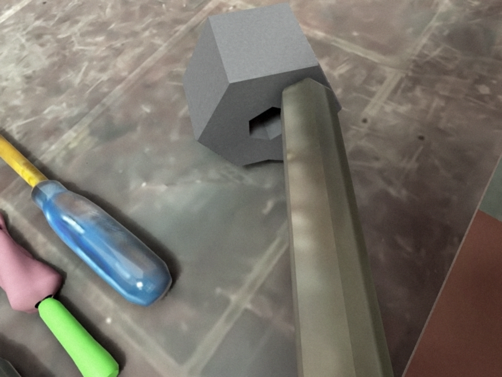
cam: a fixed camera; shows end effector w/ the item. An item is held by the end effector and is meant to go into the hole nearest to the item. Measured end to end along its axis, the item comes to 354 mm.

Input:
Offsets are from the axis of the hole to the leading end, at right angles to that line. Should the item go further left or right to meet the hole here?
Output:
left
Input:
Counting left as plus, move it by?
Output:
17 mm
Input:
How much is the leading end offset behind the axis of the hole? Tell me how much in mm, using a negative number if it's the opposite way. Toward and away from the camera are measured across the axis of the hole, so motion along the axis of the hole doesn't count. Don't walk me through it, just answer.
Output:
-11
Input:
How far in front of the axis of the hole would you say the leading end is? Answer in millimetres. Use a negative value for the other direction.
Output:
11
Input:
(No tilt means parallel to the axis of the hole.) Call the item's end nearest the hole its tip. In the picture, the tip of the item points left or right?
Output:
right
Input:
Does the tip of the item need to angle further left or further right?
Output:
Further left
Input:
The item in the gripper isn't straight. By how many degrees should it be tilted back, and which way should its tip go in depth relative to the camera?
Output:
13°, tip toward the camera
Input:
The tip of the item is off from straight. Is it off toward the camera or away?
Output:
away
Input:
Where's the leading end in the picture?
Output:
(304, 98)
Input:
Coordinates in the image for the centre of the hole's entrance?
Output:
(271, 124)
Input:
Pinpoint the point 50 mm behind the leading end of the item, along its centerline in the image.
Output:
(319, 204)
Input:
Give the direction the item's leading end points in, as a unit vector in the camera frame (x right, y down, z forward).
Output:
[0.01, -0.82, 0.57]
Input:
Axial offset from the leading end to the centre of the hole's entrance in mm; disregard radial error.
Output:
3 mm
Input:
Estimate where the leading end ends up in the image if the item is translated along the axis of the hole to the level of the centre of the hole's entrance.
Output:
(302, 92)
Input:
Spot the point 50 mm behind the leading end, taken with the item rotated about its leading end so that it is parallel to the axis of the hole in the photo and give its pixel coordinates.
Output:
(354, 209)
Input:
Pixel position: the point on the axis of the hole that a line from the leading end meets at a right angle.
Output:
(273, 130)
